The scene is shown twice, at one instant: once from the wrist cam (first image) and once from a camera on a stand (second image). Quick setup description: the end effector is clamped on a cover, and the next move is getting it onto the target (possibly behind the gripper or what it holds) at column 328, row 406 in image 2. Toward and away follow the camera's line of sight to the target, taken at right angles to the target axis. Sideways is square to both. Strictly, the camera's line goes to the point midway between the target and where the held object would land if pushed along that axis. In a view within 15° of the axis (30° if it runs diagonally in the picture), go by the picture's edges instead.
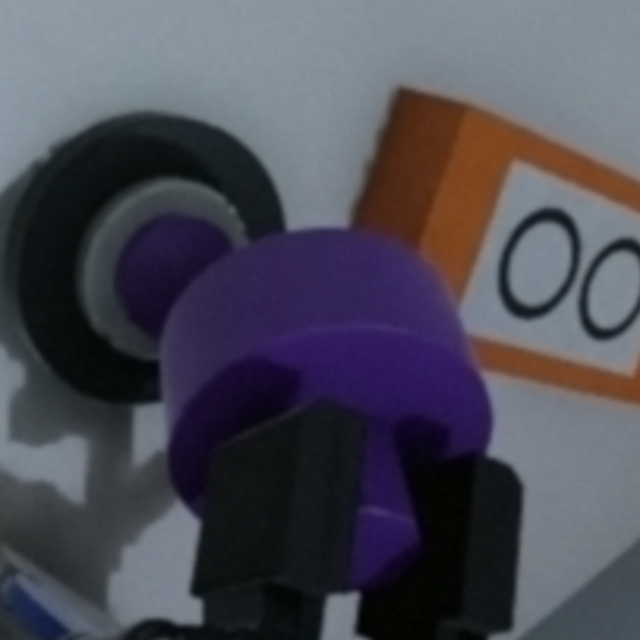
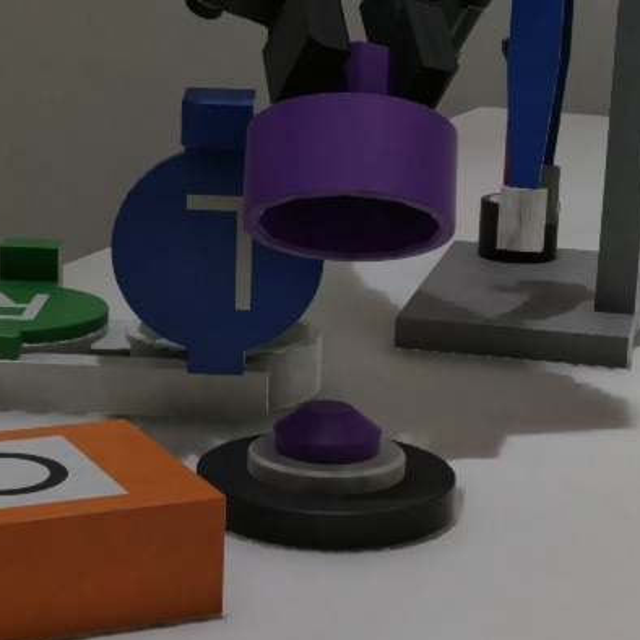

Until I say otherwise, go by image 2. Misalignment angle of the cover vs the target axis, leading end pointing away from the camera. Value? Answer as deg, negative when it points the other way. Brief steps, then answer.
If it were straight, the cover would be seen about 79° from end-on
It's seen about 109° from end-on
Its tail end leans 109 - 79 = 30° away from the camera, so its leading end points toward the camera
Answer: -30

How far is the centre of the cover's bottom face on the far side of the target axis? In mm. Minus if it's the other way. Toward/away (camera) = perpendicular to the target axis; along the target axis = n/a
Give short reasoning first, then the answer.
Image 2: leading end at (348, 228), target at (328, 406)
Image 1: leading end at (311, 349), target at (195, 288)
Let g be the gap along the axis, d the offset away from image 2's camera, and s the offset to the right in image 2
s ≈ 2.2 mm
In image 2 it looks 31.8 mm out along the axis: 0.96 g + 0.28 d = 31.8
In image 1 it looks -1.2 mm across the axis (down is positive): 0.98 d - 0.21 s = -1.2
Solving: g = 33.3 mm, d = -0.8 mm
Answer: -0.8

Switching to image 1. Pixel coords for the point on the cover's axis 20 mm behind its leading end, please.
(336, 465)

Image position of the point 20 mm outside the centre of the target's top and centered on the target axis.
(263, 330)

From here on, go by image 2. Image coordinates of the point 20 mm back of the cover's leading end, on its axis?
(352, 123)

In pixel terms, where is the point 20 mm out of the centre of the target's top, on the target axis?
(332, 300)

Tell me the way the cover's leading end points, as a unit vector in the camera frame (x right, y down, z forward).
[-0.06, 0.97, -0.25]

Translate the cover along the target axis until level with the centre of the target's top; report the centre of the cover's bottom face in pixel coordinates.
(340, 408)

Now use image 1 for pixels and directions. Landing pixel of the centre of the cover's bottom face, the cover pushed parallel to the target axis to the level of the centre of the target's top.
(189, 275)

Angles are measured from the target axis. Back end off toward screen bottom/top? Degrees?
Toward screen bottom, 30°

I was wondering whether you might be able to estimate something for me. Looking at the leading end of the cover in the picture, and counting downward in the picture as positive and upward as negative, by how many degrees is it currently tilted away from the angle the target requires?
-30°
